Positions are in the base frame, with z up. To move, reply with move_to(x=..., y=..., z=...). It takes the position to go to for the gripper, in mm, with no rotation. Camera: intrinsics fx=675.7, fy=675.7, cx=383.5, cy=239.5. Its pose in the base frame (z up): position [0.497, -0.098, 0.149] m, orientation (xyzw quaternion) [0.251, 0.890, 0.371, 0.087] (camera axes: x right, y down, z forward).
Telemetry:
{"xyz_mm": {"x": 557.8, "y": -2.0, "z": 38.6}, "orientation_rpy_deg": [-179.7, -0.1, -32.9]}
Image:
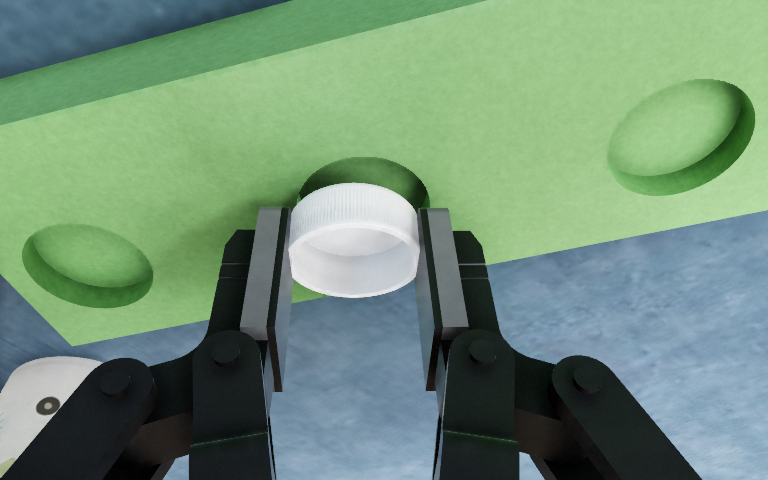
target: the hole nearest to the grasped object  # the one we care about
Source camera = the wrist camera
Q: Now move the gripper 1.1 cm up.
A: move_to(x=557.8, y=-2.0, z=49.6)

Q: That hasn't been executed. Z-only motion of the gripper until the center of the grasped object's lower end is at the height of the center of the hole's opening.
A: move_to(x=557.8, y=-2.0, z=35.6)

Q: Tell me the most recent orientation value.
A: [-179.7, -0.1, -32.9]
